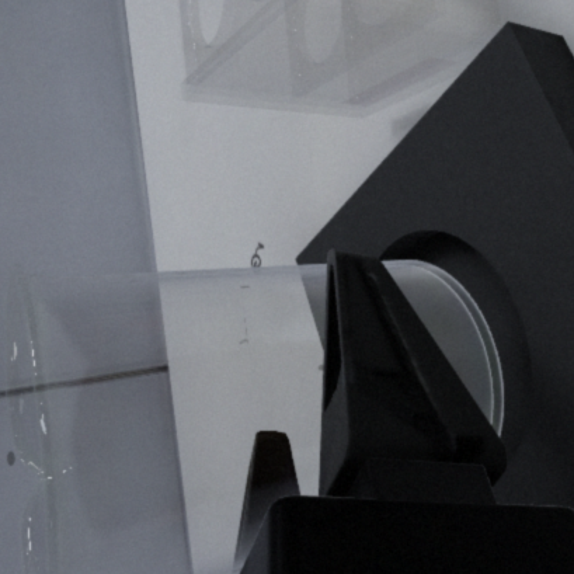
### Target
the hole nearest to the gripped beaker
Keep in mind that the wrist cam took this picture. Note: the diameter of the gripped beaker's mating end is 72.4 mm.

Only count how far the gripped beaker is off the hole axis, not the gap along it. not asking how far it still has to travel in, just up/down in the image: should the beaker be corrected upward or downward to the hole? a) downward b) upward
b
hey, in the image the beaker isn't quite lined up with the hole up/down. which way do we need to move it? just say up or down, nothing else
up
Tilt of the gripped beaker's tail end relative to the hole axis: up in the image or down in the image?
Up
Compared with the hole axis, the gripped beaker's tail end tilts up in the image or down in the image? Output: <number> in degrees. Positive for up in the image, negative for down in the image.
2
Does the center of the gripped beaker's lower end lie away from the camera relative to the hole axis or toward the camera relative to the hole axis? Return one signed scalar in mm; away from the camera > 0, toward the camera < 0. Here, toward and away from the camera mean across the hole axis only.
4
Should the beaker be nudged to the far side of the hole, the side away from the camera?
No
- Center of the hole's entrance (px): x=430, y=357
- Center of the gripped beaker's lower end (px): x=423, y=375
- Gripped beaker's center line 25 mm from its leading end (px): x=355, y=388
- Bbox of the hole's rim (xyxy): [358, 230, 532, 486]
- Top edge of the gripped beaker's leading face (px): x=400, y=266
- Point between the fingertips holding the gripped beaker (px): x=306, y=361
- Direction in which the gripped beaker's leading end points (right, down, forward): [0.80, -0.05, 0.59]
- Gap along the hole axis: 1 mm
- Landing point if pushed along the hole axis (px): x=426, y=374
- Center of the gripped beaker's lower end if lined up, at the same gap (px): x=427, y=357
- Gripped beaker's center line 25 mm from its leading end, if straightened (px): x=357, y=390
